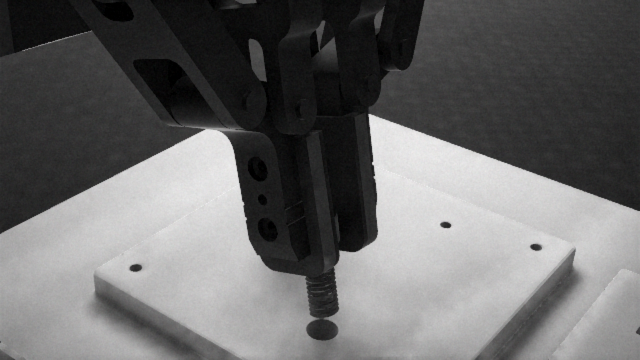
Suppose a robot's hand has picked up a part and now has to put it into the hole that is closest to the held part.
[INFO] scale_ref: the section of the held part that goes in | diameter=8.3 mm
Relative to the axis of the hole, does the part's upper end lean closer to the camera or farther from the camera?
Farther
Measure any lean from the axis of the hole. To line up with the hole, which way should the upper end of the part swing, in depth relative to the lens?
Toward the lens
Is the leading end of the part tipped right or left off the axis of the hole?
Right
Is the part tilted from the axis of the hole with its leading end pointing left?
No
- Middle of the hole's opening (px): (322, 329)
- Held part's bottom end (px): (324, 311)
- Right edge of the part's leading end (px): (339, 310)
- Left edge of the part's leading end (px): (309, 313)
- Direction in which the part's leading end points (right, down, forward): [0.11, 0.96, 0.27]
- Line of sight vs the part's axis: 66 degrees
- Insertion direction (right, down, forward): [-0.04, 0.86, 0.51]
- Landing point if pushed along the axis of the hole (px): (323, 329)
